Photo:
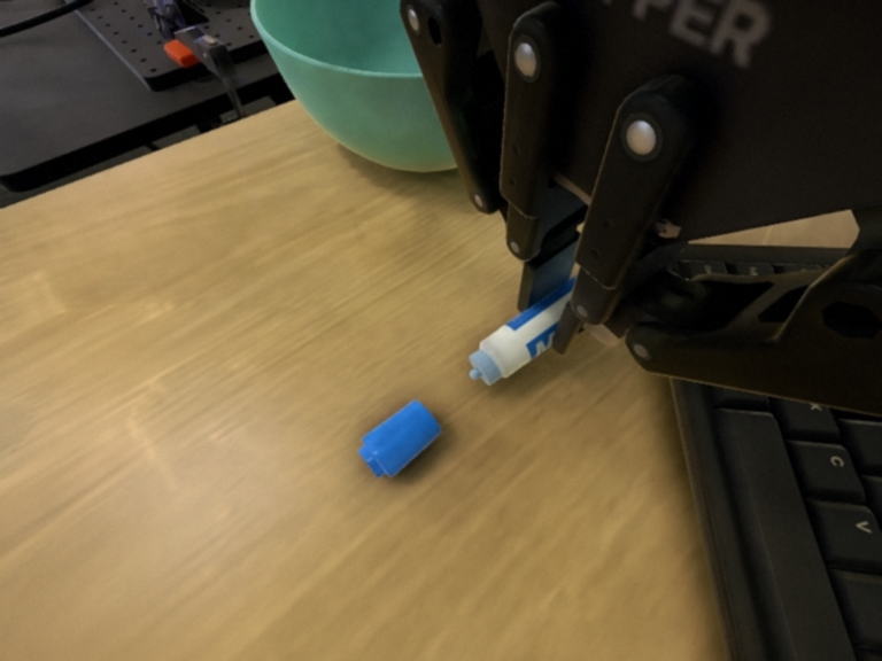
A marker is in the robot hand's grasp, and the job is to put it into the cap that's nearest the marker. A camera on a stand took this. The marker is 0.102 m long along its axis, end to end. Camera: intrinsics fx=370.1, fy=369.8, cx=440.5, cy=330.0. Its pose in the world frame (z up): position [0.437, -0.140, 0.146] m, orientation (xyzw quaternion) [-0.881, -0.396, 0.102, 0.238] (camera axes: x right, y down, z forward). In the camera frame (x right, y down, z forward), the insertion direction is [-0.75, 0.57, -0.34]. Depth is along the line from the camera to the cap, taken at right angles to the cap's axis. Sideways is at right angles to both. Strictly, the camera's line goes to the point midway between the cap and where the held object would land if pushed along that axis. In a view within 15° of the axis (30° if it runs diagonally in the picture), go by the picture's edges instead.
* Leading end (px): [470, 377]
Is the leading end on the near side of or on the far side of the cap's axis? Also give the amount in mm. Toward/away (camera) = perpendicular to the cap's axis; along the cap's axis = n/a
Unclear from this view: somewhere between 7.0 mm to the near side and 3.0 mm to the far side. I'd look again from closer, or from another side.
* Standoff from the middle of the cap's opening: 21.6 mm
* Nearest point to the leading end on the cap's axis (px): [468, 380]
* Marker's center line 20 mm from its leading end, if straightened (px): [506, 346]
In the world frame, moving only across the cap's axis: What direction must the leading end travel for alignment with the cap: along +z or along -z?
-z
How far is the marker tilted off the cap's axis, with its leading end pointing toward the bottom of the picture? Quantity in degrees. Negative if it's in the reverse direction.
-4.9
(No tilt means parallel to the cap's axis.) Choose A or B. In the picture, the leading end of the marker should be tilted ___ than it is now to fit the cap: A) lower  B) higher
A
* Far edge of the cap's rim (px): [425, 418]
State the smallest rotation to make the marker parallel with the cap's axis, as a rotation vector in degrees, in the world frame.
[-10, 0, 7]
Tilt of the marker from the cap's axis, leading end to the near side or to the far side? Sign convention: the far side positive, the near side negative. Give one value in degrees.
11.1
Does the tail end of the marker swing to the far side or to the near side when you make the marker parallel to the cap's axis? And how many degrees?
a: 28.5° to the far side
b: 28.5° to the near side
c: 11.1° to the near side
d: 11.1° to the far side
d
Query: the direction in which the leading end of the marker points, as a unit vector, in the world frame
[-0.13, -0.98, -0.17]
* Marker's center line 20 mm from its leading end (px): [511, 347]
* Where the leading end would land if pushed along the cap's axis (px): [428, 413]
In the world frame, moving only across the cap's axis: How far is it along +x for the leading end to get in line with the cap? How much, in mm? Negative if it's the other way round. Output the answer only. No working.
-0.6
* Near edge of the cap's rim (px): [430, 413]
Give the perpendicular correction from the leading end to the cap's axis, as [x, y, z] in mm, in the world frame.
[-0.6, 0.0, -4.4]
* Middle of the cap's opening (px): [427, 416]
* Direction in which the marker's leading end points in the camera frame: [-0.82, 0.56, -0.14]
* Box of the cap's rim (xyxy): [415, 401, 439, 430]
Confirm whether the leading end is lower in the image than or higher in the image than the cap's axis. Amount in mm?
0.5 mm higher
